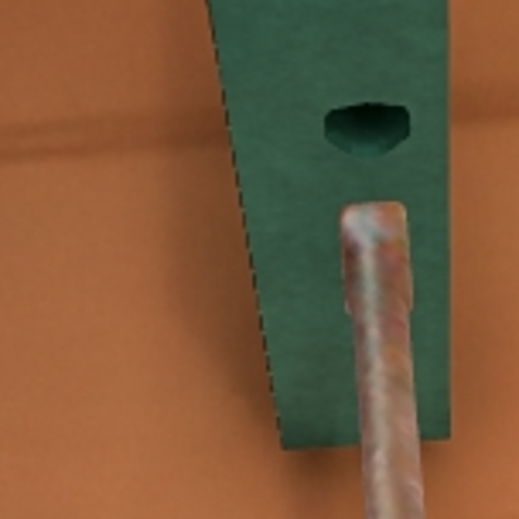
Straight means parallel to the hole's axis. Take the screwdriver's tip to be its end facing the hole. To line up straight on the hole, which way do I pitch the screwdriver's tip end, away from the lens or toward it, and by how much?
Toward the lens, 6°
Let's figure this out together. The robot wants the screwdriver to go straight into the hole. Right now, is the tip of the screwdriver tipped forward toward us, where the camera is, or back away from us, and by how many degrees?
Back away from us, 6 degrees.
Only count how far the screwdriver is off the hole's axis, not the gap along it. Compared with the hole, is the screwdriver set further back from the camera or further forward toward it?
Further forward
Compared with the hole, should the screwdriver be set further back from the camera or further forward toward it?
Further back
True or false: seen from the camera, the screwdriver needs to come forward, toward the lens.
False
